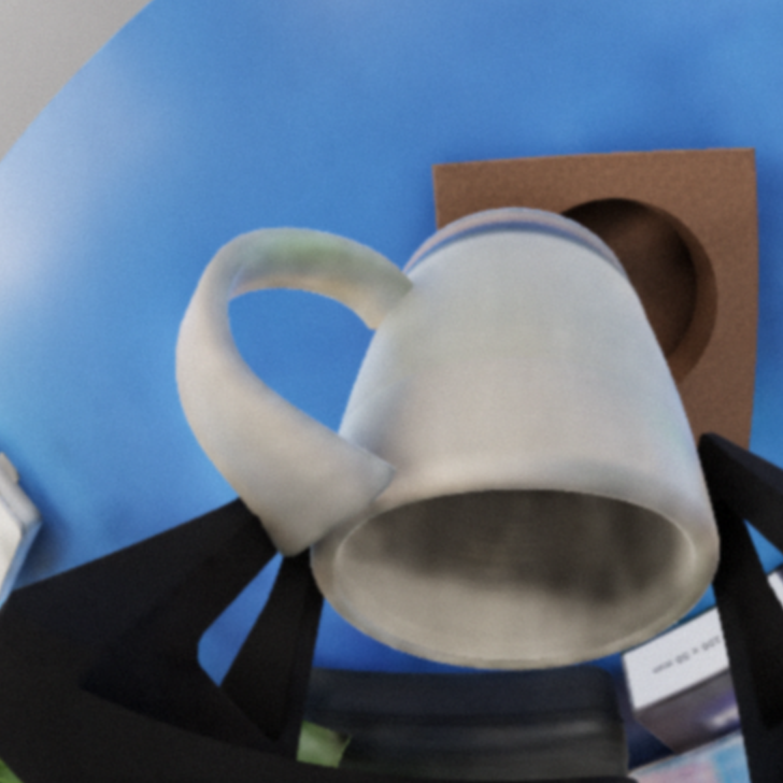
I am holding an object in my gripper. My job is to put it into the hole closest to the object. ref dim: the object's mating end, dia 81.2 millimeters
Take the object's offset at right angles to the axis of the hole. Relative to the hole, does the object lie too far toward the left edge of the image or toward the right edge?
It lies too far toward the left edge.

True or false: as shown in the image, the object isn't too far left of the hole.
False

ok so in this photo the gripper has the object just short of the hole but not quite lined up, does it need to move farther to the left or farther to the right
farther to the right

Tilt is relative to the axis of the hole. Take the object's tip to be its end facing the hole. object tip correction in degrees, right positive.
2

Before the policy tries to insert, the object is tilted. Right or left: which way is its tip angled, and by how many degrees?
Left, 2 degrees

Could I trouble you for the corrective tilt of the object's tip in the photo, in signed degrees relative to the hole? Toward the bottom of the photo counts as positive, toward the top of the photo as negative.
+15°
